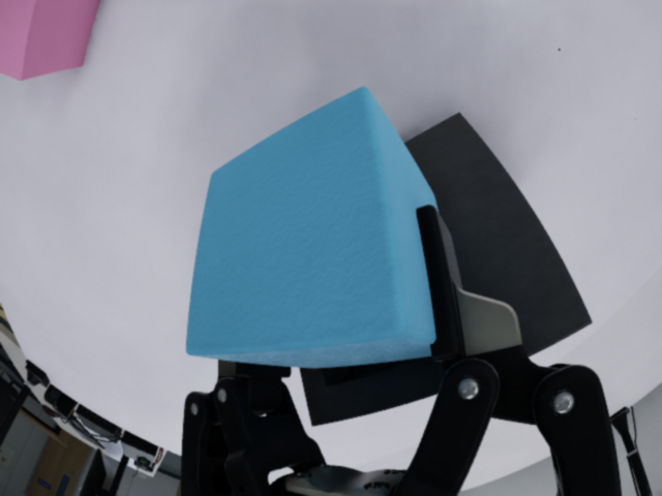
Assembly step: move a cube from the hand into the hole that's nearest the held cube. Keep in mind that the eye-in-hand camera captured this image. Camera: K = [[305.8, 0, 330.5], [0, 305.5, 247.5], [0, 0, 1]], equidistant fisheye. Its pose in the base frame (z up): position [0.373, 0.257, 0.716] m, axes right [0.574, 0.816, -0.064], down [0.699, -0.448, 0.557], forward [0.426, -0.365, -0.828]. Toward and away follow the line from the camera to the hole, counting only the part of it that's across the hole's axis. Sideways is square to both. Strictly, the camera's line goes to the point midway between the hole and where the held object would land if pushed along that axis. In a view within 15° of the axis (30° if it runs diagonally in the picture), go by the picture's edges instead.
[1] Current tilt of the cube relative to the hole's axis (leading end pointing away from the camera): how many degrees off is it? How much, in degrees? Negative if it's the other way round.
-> -1
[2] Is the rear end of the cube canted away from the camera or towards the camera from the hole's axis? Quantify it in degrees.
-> away, 1°
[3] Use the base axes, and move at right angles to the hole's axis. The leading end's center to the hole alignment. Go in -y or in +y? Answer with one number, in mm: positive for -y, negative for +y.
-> 5.7
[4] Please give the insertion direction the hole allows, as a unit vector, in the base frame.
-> [0.87, 0.00, -0.49]
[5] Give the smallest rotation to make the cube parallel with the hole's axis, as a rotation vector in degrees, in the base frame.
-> [0, 1, 0]
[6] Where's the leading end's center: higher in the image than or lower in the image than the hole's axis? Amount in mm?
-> higher, 3.9 mm
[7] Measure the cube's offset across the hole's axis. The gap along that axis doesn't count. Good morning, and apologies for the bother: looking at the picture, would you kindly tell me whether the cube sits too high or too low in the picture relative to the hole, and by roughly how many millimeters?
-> Too high, by 3.9 mm
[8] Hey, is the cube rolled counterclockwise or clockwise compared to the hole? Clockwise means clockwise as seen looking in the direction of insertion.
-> clockwise
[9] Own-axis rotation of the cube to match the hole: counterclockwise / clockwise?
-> counterclockwise
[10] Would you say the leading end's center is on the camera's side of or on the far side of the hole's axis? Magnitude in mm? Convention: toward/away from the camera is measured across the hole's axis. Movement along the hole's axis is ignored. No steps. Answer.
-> camera's side, 4.2 mm
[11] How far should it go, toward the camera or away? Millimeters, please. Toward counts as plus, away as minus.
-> -4.2 mm
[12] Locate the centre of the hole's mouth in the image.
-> (371, 292)
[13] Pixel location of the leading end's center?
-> (375, 284)
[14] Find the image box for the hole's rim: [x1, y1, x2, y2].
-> [298, 197, 471, 387]
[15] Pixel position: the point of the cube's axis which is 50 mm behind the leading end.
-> (292, 235)
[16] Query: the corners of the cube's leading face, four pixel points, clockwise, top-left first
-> (311, 236), (434, 194), (464, 350), (313, 368)
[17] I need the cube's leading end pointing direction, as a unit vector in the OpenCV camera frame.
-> [0.54, 0.34, 0.77]
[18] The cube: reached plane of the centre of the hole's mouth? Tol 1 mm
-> no
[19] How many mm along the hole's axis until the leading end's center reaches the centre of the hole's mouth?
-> 8.3 mm
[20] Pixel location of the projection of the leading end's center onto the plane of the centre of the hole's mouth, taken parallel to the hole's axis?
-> (383, 288)
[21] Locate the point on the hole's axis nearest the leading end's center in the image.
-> (362, 288)
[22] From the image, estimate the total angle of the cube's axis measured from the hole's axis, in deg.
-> 1°
